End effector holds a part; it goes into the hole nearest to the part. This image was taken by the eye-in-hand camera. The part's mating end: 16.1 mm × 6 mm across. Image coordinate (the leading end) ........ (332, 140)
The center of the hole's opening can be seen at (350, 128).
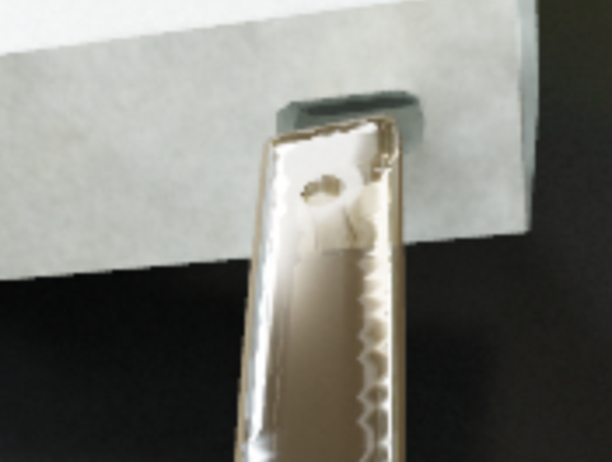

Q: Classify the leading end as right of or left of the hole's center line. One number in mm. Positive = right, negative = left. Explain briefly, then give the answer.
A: Leading end at (332, 140), hole at (350, 128)
Gap along the axis ≈ 1.9 mm
Pushed straight in, it lands at (334, 131)
Its miss has a component of 14.5 px left
Scale that way ≈ 8.95 px/mm
Offset = 14.5 / 8.95 = 1.6 mm
So: -1.6
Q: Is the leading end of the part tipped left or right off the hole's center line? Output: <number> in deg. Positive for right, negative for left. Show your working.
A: Leading end at (332, 140)
30 mm back along its center line: (327, 321)
If it were straight, that would be at (294, 302)
The difference has a component of 36.4 px right
At about 10.11 px/mm, that's 36.4 / 10.11 = 3.6 mm
Its back end leans asin(3.6 / 30) = 7° that way, so its leading end points left
So: -7
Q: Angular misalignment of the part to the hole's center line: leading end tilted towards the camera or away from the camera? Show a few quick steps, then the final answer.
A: Leading end at (332, 140)
30 mm back along its center line: (327, 321)
If it were straight, that would be at (294, 302)
The difference has a component of 11.1 px away from the camera
At about 8.82 px/mm, that's 11.1 / 8.82 = 1.3 mm
Its back end leans asin(1.3 / 30) = 2° that way, so its leading end points towards the camera
So: towards
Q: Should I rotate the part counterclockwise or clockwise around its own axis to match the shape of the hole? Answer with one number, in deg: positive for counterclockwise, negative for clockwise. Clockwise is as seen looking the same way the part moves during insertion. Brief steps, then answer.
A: Across its leading end, its midline runs from (266, 153) to (399, 127)
Matched to the hole, that would run from (265, 151) to (400, 129)
So it's rolled about 2° counterclockwise
So: -2
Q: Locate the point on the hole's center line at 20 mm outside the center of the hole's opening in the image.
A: (327, 230)
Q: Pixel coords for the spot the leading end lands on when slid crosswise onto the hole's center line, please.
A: (348, 137)
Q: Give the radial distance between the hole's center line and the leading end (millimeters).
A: 1.8 mm
